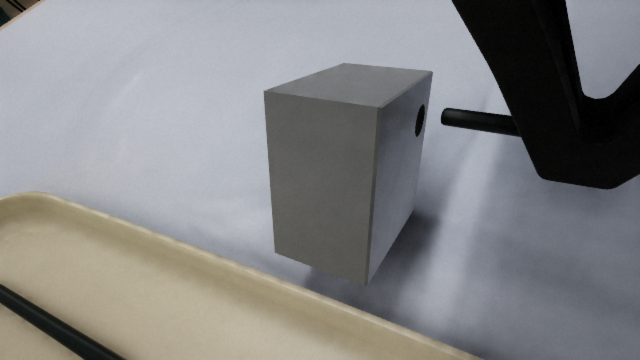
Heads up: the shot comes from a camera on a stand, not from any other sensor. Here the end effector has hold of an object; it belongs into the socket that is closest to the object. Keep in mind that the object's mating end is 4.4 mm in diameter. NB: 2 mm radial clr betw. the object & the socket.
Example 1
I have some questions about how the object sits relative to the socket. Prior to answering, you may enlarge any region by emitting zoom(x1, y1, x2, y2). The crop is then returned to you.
zoom(380, 60, 480, 160)
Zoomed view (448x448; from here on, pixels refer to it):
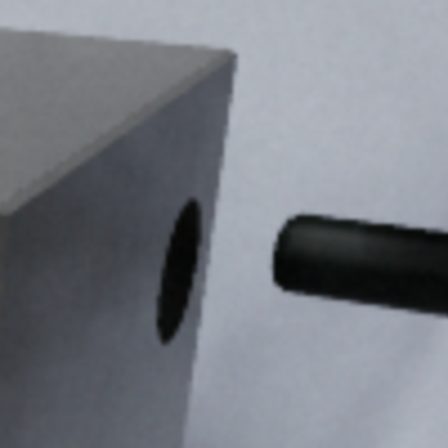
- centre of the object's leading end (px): (277, 250)
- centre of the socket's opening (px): (179, 272)
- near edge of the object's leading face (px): (270, 249)
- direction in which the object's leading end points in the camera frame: [-0.87, -0.22, 0.44]
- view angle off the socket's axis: 77.7°
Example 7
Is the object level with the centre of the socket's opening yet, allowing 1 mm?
no
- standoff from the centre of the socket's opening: 5.4 mm
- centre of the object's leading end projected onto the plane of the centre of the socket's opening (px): (180, 236)
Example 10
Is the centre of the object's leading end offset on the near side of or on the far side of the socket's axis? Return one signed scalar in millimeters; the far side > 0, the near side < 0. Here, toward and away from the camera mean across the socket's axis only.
-1.5
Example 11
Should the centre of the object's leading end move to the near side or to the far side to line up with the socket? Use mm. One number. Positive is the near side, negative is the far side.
-1.5
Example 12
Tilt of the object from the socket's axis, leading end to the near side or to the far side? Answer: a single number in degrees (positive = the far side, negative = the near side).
0.6
